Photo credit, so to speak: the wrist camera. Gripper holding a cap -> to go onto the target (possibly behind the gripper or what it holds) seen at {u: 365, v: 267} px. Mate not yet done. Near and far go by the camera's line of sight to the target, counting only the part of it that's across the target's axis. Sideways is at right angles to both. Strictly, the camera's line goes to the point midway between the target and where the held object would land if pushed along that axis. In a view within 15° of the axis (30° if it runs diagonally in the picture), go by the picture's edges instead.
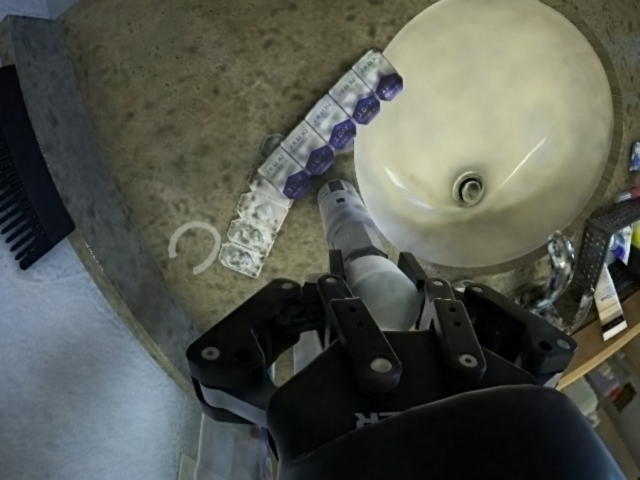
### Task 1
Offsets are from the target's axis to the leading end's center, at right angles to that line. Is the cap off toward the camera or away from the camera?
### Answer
away from the camera

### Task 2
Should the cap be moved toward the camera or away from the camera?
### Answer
toward the camera

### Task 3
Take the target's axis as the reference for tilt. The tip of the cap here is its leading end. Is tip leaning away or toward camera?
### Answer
away

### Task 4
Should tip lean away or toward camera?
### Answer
toward

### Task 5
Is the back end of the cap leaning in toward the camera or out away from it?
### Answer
toward
